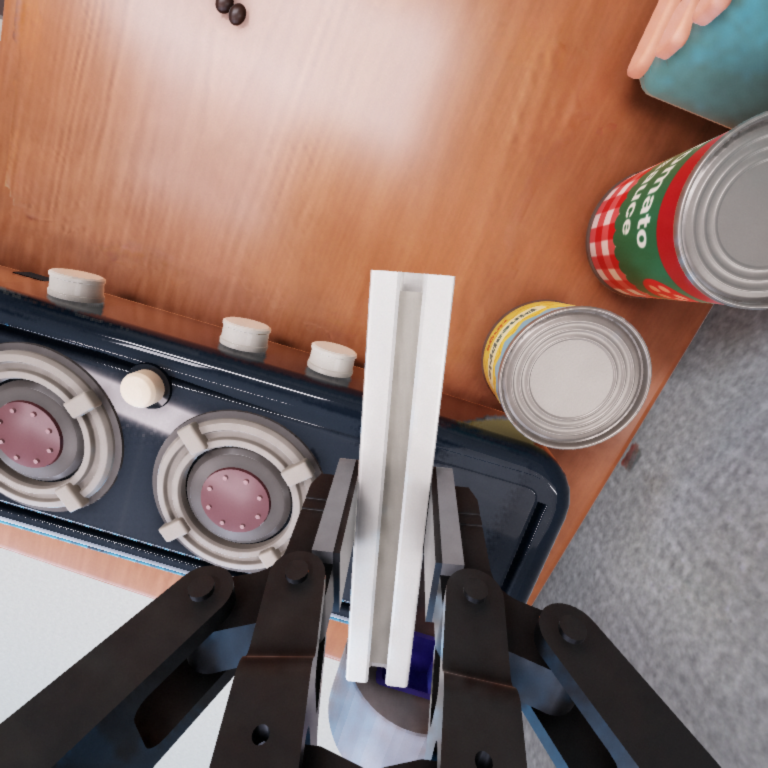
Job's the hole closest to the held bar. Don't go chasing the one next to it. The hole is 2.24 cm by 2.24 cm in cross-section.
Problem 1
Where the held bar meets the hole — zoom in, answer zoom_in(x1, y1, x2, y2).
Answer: zoom_in(180, 388, 560, 768)
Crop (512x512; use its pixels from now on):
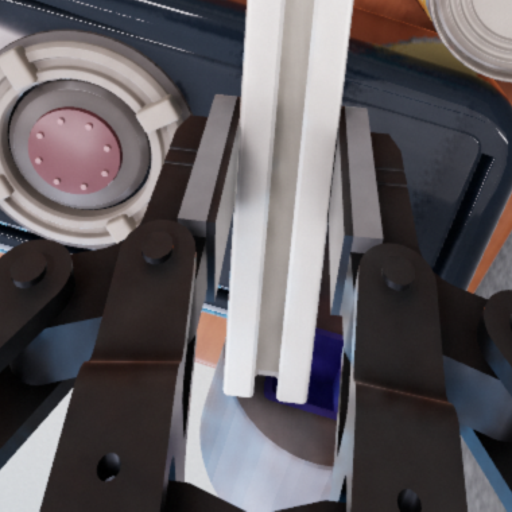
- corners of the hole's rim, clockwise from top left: (278, 321), (350, 343), (354, 417), (271, 392)
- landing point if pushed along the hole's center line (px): (263, 374)

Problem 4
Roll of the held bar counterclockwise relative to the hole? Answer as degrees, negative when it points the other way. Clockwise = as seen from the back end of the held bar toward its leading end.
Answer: 1
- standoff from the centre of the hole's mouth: 4.8 mm

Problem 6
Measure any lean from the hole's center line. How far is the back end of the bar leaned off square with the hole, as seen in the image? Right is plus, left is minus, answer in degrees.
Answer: -11°

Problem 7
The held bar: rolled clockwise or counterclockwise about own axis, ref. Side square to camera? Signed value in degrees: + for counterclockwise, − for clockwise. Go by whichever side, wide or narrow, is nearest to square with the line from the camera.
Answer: 0
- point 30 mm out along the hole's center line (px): (345, 282)
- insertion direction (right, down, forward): [-0.27, 0.93, 0.27]
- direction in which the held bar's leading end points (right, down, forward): [-0.07, 0.96, 0.27]
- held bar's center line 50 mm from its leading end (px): (282, 199)
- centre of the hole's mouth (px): (313, 366)
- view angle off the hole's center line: 44°
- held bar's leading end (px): (267, 360)

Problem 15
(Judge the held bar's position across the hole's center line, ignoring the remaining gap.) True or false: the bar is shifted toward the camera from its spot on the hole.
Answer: True

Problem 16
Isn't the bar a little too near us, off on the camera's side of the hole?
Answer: Yes
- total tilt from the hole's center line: 11°
